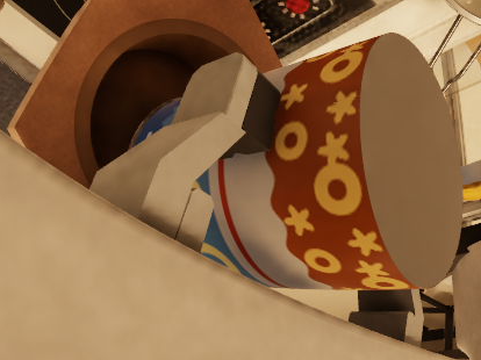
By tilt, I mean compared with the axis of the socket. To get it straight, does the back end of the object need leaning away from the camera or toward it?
Toward the camera
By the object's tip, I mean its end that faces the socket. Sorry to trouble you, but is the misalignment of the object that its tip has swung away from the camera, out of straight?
No
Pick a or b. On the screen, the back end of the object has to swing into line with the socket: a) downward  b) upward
a
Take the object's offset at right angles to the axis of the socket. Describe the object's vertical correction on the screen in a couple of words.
Move it up
